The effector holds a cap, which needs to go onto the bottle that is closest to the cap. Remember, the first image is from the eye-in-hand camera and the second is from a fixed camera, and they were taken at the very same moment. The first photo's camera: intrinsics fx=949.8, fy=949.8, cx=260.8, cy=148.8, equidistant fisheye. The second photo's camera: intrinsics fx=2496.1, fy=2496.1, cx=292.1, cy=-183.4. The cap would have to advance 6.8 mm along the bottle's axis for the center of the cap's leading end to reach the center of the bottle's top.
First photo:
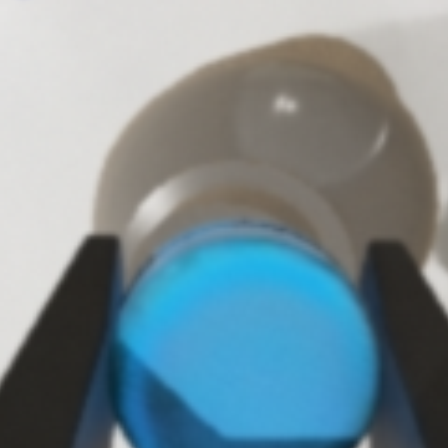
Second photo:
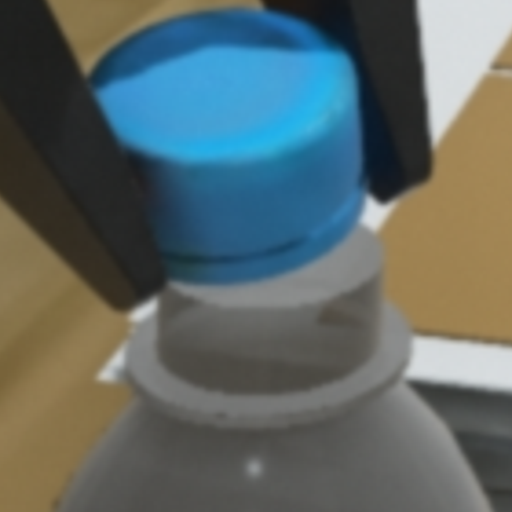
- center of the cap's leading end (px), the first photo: (241, 345)
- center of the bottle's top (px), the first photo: (222, 298)
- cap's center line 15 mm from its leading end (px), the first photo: (248, 376)
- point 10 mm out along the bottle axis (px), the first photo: (213, 326)
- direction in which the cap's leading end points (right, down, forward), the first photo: [-0.07, -0.03, 1.00]
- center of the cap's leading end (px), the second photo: (228, 196)
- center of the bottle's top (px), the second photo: (271, 254)
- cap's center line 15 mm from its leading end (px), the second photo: (217, 88)
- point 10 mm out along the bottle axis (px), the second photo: (267, 174)
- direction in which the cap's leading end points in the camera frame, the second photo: [0.07, 0.88, 0.48]
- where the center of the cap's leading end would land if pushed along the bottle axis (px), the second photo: (231, 250)
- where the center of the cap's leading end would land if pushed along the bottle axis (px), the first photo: (246, 325)
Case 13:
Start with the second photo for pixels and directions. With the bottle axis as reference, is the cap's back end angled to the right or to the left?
left
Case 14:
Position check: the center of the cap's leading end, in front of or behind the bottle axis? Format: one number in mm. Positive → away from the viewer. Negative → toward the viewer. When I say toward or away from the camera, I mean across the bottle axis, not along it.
1.7
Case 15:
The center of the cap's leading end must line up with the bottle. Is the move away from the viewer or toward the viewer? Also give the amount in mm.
toward, 1.7 mm
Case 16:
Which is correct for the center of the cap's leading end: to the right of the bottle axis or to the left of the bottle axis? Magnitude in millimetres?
left, 4.5 mm
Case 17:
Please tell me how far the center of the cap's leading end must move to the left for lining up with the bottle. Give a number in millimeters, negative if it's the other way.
-4.5
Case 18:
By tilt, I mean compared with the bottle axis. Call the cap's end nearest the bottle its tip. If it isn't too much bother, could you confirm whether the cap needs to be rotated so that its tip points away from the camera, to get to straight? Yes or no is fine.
No
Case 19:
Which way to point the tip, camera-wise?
Toward the camera.
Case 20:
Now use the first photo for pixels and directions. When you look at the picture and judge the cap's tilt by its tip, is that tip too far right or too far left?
The tip is too far left.
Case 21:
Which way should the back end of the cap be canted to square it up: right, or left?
It should be canted left.
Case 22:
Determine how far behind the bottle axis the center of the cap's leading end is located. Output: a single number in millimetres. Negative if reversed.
2.8
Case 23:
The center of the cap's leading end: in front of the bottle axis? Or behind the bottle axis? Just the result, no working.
behind
